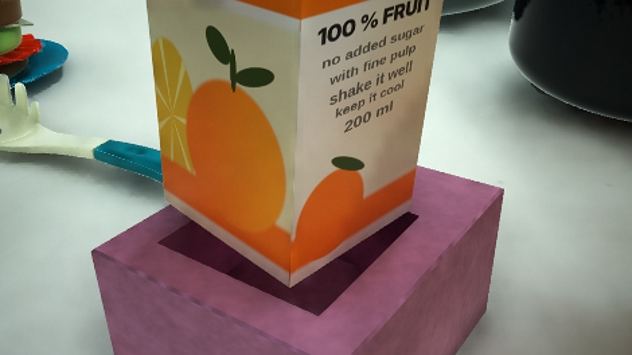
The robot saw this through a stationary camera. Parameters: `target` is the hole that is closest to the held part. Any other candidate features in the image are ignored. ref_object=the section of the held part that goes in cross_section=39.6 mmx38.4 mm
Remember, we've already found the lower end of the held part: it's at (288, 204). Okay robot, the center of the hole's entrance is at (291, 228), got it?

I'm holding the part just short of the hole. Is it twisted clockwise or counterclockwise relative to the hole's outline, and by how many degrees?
Clockwise, 9 degrees.

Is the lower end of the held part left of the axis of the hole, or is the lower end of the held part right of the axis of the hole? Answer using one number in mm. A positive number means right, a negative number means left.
-0.5

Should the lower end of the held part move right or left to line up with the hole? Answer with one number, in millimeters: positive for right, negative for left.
0.5

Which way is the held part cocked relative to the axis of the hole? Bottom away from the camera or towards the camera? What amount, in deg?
Away, 3°

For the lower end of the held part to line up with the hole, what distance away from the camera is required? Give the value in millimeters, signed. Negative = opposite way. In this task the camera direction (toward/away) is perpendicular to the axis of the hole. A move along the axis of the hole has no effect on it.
-5.0

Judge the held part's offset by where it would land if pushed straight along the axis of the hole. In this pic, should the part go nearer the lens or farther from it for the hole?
Nearer

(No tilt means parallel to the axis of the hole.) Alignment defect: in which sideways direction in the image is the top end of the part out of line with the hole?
Right

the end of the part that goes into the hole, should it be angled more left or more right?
right
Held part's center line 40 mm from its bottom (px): (294, 24)
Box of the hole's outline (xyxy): [154, 168, 422, 316]
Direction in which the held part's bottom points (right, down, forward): [-0.03, 0.84, 0.54]
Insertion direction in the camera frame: [0.03, 0.87, 0.49]
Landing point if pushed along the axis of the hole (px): (288, 216)
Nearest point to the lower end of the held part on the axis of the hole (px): (291, 216)
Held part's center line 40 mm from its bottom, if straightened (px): (280, 21)
